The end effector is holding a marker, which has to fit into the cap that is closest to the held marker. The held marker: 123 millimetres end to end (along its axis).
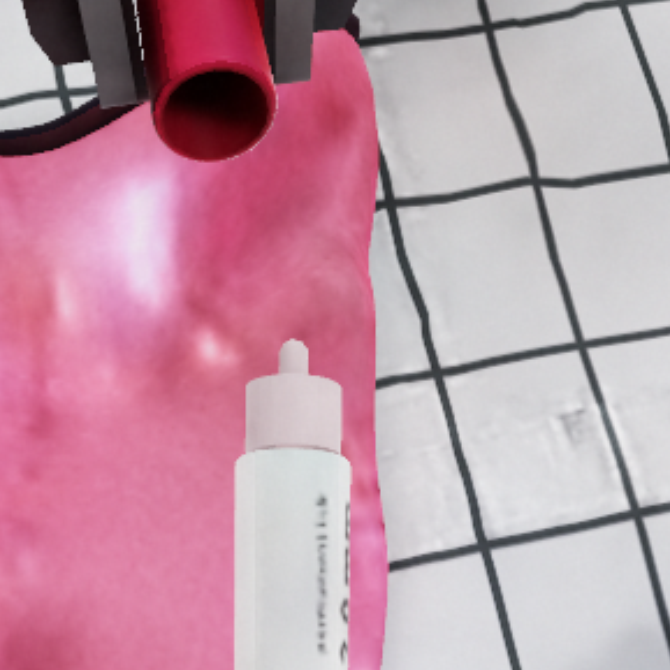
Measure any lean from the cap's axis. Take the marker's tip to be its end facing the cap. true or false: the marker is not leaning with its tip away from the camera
true
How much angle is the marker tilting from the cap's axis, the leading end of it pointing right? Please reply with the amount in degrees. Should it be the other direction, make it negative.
12
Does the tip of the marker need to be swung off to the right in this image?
No.
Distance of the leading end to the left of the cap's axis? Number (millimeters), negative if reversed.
-4.5
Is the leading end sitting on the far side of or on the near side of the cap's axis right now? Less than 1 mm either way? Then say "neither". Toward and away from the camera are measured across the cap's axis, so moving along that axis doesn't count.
Far side
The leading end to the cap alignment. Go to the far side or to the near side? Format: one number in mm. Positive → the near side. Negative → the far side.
5.4
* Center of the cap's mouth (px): (215, 115)
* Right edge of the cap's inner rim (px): (268, 103)
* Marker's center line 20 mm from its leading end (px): (292, 498)
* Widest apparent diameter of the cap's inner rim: 107 px
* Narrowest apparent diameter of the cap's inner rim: 86 px
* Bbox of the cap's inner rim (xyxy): [162, 70, 268, 157]
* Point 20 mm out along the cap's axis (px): (241, 251)
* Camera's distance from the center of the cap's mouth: 17.2 cm
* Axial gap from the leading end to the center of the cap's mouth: 30.0 mm
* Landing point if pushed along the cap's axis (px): (255, 139)
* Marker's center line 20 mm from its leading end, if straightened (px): (321, 481)
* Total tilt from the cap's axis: 19 degrees
